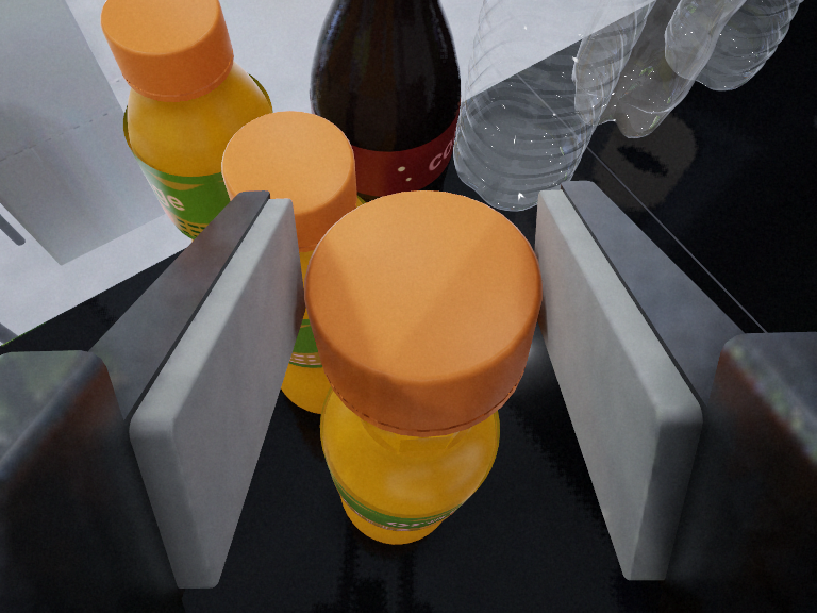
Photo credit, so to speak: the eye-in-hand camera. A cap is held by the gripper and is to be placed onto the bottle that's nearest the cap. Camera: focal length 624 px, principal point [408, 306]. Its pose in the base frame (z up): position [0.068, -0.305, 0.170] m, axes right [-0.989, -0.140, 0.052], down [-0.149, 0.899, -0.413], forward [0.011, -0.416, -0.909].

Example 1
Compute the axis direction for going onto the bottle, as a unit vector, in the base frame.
[0.00, 0.00, -1.00]
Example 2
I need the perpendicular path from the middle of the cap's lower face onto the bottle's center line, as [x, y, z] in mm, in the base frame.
[-1.3, -5.0, 0.0]
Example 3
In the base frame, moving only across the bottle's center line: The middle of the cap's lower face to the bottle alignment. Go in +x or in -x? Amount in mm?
-x, 1.3 mm
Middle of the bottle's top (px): [420, 379]
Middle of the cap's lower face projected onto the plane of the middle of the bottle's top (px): [411, 401]
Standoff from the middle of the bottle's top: 35.2 mm
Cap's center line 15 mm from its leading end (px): [422, 285]
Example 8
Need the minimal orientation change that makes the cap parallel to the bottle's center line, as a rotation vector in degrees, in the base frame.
[-7, -6, 0]
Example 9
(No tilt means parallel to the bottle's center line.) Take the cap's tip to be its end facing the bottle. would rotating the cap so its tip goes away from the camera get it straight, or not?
yes
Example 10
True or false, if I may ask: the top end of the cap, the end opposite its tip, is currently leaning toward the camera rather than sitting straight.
False
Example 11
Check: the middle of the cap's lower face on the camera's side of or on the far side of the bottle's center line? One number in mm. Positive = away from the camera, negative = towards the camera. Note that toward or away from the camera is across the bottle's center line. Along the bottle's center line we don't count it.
-5.1
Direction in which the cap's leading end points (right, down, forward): [0.03, 0.53, 0.85]
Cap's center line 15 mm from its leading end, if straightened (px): [432, 298]
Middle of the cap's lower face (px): [423, 339]
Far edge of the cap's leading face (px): [442, 257]
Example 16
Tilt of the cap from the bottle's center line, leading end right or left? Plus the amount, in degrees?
Right, 6°
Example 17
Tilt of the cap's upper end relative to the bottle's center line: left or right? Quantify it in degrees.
Left, 6°
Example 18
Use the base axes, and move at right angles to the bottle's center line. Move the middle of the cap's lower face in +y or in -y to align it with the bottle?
-y
